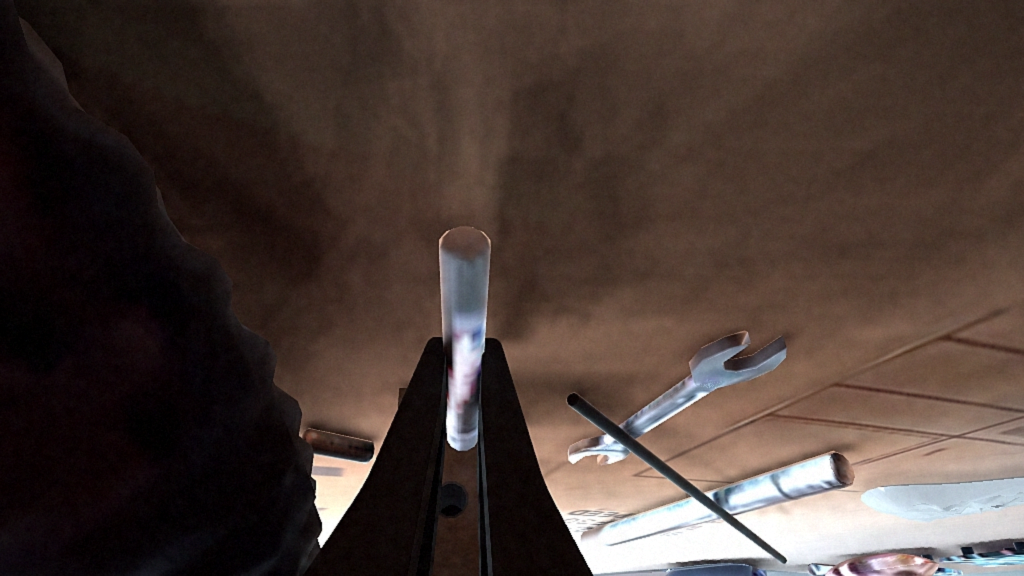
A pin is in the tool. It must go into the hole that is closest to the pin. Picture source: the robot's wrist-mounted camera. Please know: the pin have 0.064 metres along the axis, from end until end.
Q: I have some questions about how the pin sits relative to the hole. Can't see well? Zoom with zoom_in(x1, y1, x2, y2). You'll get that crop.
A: zoom_in(370, 380, 550, 560)
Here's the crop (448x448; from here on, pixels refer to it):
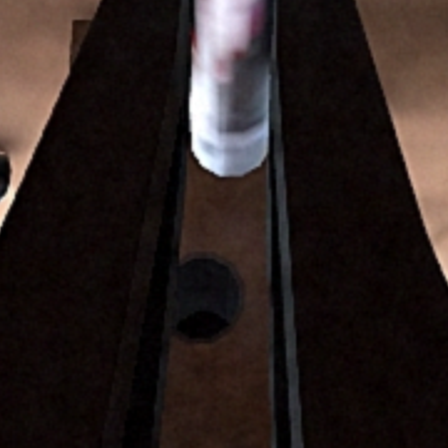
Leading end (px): x=231, y=143
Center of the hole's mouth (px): x=201, y=297
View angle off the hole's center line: 11°
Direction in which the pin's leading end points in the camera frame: [-0.08, 0.65, 0.75]

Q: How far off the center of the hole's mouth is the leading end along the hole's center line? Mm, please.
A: Hard to tell when looking along the axis: roughly 14 to 30 mm. A look from the side would settle it.
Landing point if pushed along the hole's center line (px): x=228, y=213
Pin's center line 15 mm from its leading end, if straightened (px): x=234, y=88

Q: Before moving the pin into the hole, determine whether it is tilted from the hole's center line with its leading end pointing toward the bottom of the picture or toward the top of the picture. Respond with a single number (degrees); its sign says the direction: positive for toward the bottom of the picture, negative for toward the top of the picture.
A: 8

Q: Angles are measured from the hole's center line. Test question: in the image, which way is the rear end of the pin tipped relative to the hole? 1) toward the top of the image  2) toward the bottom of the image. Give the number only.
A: 1

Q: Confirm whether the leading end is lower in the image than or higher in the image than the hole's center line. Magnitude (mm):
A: 9 mm higher

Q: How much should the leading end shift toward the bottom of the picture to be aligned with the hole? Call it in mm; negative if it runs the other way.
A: 9

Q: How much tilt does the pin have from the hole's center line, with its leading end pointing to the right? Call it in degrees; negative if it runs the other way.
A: 1
